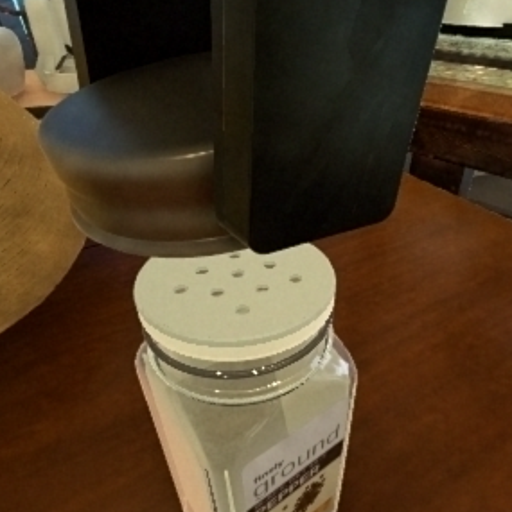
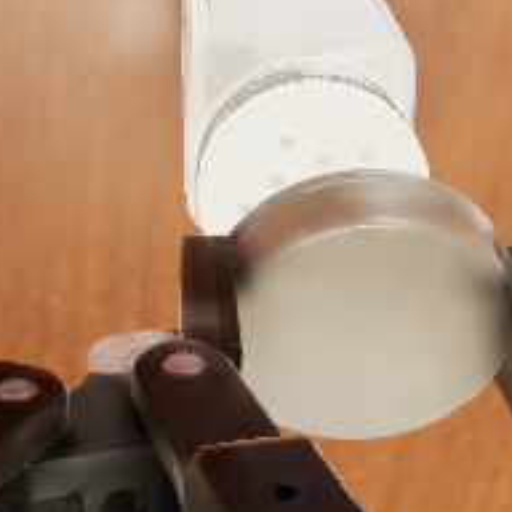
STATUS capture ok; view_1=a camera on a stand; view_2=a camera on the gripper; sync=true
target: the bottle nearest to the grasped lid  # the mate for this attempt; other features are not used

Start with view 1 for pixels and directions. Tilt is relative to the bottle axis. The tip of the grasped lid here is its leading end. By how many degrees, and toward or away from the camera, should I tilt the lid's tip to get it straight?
5 degrees, toward the camera.

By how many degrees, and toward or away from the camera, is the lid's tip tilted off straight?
5 degrees, away from the camera.

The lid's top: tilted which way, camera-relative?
Toward the camera.

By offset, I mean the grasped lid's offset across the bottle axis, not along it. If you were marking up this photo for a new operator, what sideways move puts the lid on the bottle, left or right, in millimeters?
Right, 1 mm

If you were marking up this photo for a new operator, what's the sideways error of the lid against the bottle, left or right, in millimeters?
Left, 1 mm

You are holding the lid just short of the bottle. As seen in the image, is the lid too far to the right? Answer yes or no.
No

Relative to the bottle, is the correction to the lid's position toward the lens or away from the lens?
Away from the lens

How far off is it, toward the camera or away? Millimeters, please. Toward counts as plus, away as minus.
+5 mm

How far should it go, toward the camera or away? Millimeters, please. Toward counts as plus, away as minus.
-5 mm

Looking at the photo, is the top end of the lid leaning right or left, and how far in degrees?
Left, 8°

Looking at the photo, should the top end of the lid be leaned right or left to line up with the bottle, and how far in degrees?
Right, 8°

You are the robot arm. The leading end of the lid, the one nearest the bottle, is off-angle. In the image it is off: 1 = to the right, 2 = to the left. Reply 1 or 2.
1
